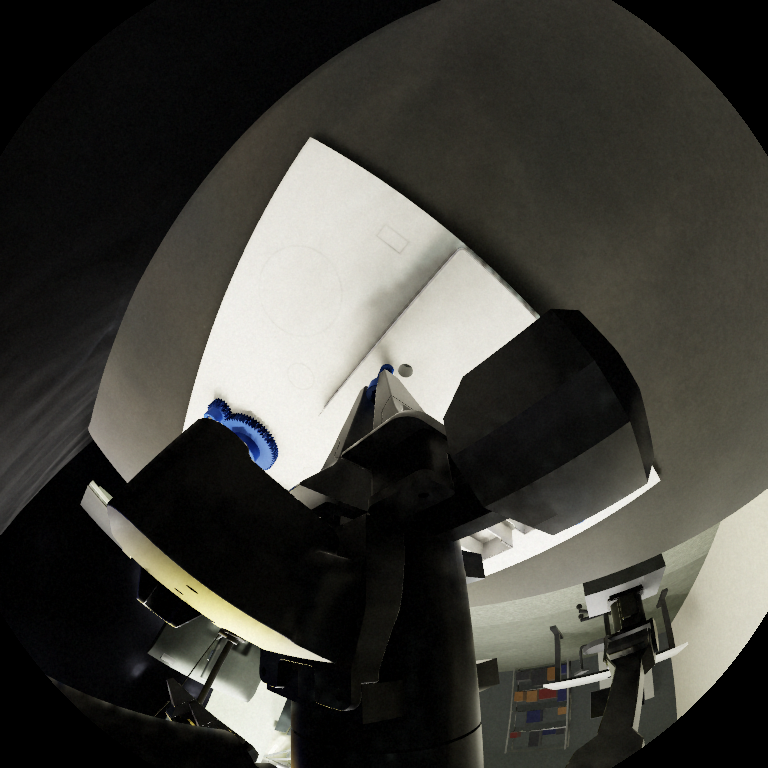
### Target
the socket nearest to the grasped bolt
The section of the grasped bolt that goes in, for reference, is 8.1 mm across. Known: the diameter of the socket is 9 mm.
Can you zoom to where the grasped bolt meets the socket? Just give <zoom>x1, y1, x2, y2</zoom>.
<zoom>340, 310, 440, 410</zoom>
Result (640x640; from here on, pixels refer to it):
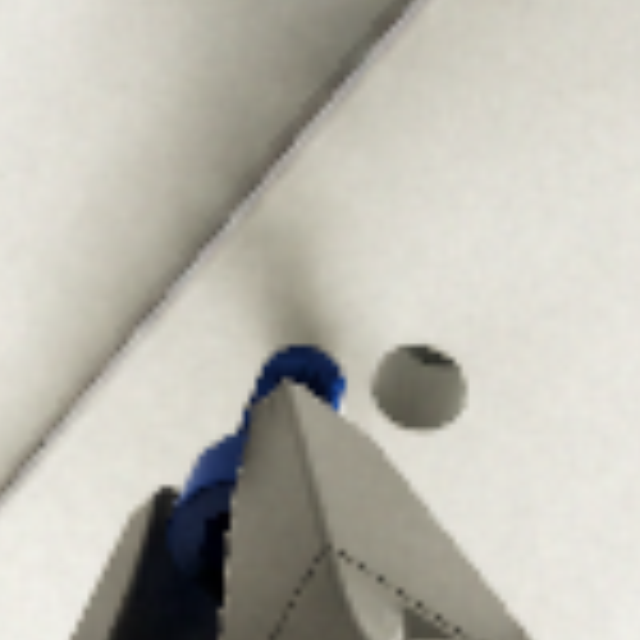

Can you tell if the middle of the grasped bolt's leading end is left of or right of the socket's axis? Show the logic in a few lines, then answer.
Leading end at [303, 381], socket at [418, 388]
Gap along the axis ≈ 2.0 mm
Pushed straight in, it lands at [307, 372]
Its miss has a component of 108.9 px left
Scale that way ≈ 10.67 px/mm
Offset = 108.9 / 10.67 = 10.2 mm
=> left
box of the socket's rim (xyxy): [371, 345, 465, 431]
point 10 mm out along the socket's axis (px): [400, 438]
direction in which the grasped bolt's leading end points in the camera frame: [0.18, -0.51, 0.84]
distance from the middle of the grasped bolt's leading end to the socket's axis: 10.6 mm
